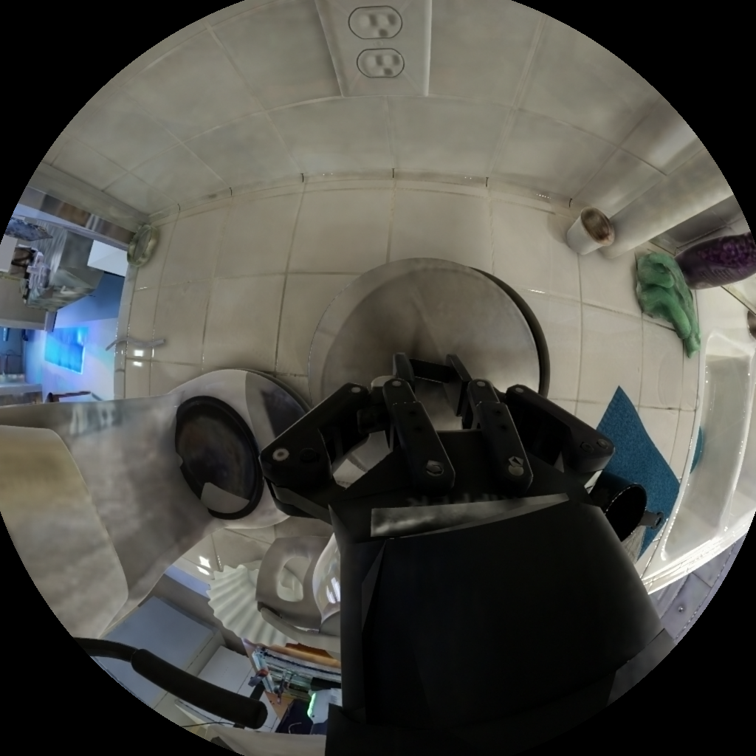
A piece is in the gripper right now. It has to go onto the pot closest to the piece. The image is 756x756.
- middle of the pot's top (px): (452, 371)
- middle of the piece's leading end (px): (425, 372)
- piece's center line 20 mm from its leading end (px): (427, 371)
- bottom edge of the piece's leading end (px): (422, 489)
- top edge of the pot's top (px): (449, 263)
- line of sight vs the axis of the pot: 9°
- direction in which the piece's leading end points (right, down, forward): [0.12, 0.00, 0.99]
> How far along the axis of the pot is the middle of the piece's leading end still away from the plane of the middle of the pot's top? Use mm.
Unclear when looking along the axis: probably 7 to 29 mm. A look from the side would help.
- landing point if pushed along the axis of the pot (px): (424, 372)
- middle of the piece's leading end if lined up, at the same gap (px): (455, 371)
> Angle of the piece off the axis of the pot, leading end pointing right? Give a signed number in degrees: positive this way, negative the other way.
1
